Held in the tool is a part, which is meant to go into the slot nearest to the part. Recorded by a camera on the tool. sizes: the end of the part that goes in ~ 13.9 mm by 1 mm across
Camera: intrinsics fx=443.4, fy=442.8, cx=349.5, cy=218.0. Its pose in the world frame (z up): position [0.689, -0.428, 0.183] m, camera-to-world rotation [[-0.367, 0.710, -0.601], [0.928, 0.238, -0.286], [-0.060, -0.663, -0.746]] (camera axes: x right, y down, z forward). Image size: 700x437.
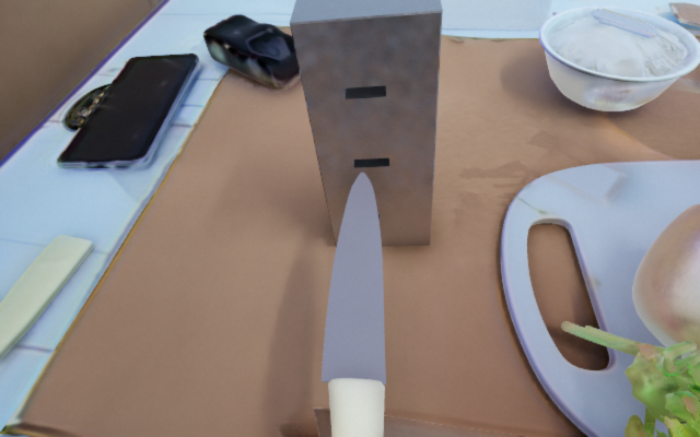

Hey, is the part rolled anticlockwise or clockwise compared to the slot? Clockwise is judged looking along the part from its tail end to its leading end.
clockwise
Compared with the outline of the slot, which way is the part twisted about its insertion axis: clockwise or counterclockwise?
It's twisted clockwise.
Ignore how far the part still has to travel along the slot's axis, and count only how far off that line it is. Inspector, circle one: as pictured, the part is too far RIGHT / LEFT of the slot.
Left
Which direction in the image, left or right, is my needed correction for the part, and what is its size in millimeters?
Right, 4 mm
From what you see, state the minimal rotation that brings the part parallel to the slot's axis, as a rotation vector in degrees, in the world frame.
[1, -3, 0]
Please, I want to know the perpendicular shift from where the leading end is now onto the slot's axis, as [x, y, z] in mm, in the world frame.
[-1.3, 3.7, -5.9]
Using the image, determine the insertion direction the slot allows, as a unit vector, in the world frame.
[-0.95, -0.33, 0.00]
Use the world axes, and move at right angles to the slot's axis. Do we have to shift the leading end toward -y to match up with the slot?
no
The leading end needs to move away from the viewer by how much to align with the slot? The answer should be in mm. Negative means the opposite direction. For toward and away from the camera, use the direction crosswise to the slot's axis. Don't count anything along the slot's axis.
6
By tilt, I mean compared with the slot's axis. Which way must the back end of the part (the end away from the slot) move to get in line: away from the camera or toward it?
Toward it
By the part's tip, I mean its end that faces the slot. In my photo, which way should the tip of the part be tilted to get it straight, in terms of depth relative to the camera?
Away from the camera
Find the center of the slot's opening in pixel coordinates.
x=371, y=163
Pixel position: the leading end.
x=362, y=172
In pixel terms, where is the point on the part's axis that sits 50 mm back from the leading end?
x=359, y=258
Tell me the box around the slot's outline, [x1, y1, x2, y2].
[352, 158, 389, 168]
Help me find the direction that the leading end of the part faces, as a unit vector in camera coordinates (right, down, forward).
[0.05, -0.79, 0.62]
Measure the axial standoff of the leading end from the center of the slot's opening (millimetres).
14 mm
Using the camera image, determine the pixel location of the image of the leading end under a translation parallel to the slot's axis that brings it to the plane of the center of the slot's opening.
x=363, y=154
